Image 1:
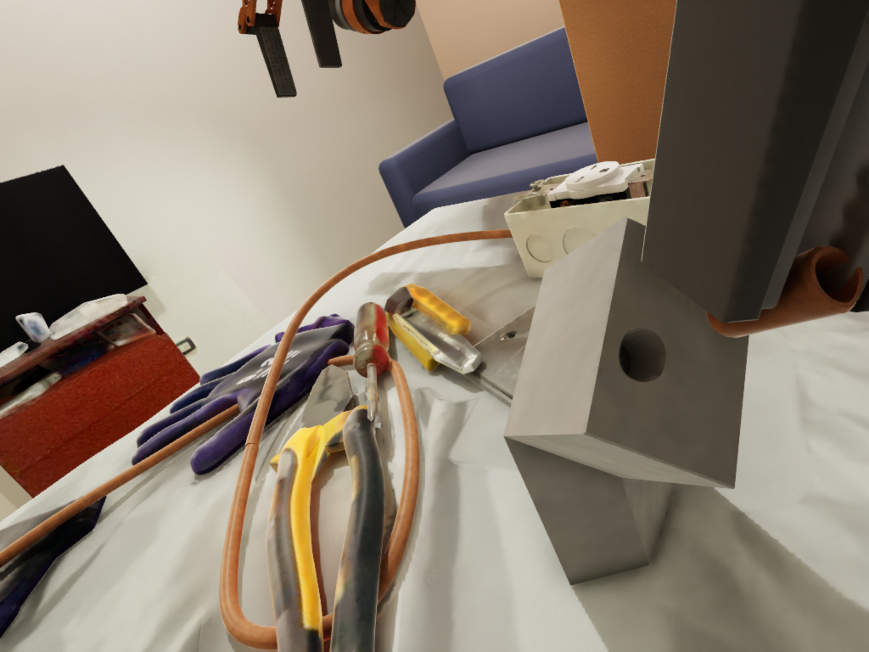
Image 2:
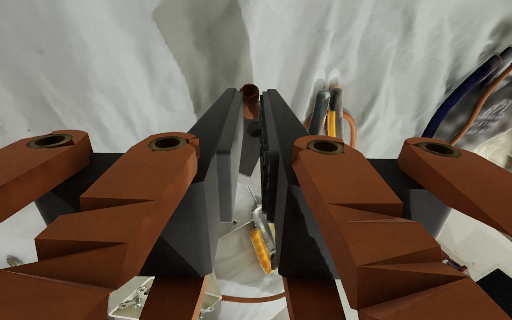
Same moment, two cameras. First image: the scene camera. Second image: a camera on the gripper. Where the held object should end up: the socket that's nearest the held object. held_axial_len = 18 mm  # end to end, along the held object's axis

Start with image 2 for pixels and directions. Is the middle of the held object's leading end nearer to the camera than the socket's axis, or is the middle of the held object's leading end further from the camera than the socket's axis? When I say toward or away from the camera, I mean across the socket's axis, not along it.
Nearer
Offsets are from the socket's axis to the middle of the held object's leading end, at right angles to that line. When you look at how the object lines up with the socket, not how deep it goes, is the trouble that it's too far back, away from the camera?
No
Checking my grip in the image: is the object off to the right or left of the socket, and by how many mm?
Right, 0.9 mm
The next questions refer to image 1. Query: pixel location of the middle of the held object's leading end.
[726, 311]
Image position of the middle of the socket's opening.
[642, 354]
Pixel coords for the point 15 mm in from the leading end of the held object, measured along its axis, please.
[817, 282]
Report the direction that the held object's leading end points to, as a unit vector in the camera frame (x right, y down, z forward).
[-0.17, 0.21, 0.96]
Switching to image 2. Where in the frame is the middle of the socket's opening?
[256, 128]
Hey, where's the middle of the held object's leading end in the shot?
[252, 113]
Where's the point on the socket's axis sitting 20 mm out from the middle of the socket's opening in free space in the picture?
[249, 110]
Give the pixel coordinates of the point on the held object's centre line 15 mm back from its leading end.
[249, 94]
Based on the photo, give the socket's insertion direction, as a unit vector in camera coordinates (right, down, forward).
[0.18, 0.35, 0.92]
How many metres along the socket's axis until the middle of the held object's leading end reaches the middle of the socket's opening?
0.0220 m
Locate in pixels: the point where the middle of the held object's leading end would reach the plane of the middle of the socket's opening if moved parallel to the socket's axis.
[259, 133]
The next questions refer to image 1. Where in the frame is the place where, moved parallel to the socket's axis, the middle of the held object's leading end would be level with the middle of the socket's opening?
[630, 339]
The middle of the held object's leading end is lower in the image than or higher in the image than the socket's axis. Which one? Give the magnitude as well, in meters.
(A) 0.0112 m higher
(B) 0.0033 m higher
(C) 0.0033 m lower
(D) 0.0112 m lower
B
